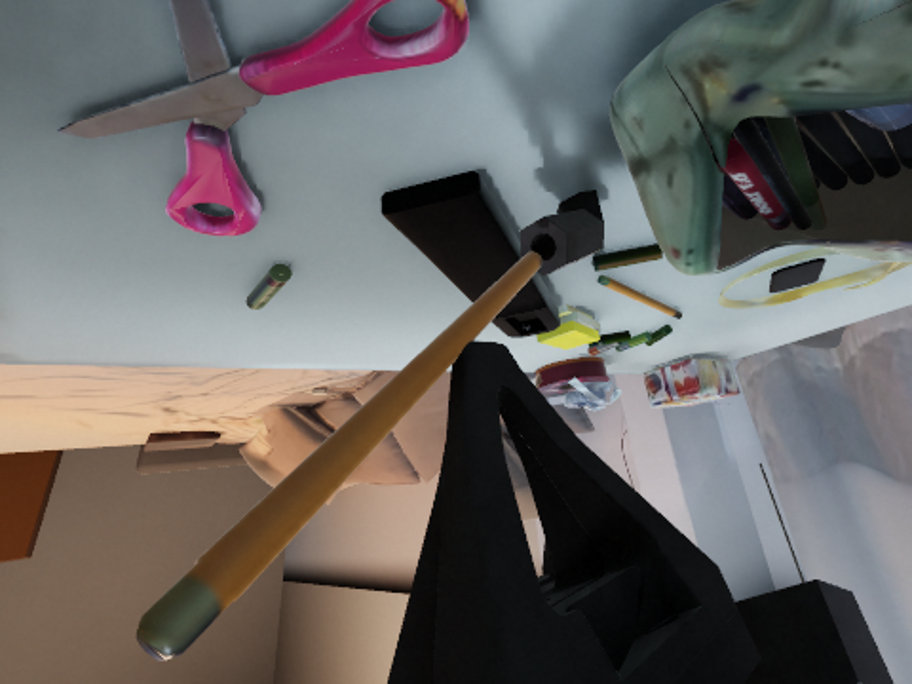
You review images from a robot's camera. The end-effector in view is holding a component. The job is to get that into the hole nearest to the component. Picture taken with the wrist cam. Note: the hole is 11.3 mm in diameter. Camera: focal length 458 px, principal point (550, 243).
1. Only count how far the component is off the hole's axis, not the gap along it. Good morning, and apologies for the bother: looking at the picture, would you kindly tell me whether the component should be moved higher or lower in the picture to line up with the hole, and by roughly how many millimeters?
Higher, by 4 mm
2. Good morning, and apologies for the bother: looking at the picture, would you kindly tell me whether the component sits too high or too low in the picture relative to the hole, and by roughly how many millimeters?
Too low, by 4 mm
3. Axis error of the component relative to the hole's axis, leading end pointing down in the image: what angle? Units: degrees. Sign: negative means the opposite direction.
-11.6
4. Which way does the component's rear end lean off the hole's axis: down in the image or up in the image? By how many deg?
down, 11.6°
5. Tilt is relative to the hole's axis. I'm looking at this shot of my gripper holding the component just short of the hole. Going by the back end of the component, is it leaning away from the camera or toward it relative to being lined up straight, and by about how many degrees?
Toward the camera, 5.1°
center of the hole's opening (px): (543, 246)
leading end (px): (534, 259)
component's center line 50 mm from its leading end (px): (476, 318)
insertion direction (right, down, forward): [0.44, -0.14, 0.89]
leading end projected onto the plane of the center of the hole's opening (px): (546, 255)
